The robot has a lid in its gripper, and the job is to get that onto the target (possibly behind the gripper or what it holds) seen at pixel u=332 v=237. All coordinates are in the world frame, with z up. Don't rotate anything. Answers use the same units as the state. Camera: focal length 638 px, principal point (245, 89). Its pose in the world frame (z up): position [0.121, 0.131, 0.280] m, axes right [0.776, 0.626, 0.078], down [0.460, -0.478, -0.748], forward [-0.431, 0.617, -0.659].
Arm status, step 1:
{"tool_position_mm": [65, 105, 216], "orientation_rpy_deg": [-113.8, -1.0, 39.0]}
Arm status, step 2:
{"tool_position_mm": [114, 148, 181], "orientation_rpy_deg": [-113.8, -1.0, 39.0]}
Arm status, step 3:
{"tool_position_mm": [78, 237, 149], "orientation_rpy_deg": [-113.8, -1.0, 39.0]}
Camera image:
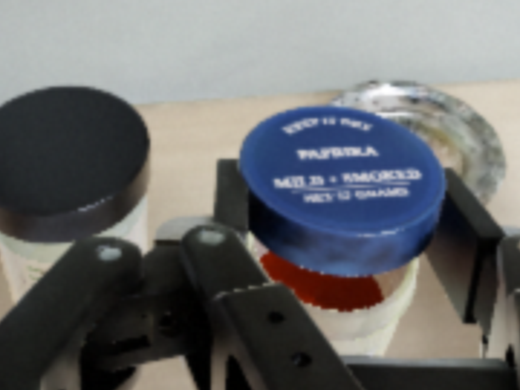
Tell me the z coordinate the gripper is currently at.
149 mm

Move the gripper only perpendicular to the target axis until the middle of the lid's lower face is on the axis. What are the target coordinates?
[81, 235, 149]
